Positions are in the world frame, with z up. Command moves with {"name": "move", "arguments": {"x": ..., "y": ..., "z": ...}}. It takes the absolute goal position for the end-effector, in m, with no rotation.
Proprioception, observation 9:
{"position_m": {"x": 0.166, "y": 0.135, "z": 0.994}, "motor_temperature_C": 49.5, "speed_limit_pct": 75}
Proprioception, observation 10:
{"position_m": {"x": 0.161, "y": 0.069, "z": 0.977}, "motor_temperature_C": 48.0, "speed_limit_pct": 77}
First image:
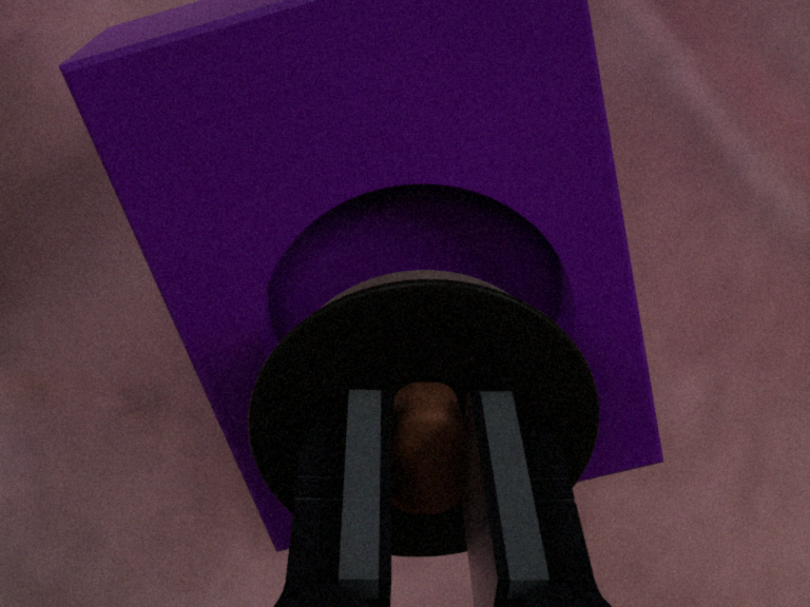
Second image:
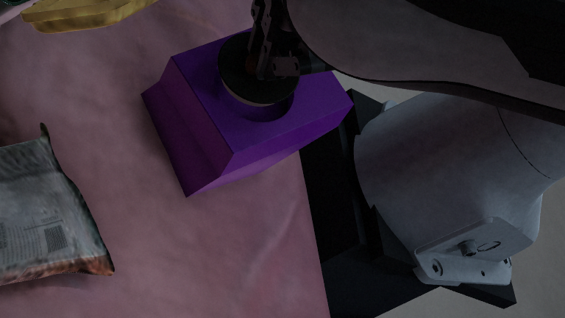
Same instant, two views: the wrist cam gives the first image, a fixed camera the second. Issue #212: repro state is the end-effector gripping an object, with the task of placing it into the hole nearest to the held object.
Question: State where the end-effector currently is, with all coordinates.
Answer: {"x": 0.161, "y": 0.069, "z": 0.977}

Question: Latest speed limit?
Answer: 77%

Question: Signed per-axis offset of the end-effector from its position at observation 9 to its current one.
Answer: {"x": -0.005, "y": -0.066, "z": -0.017}
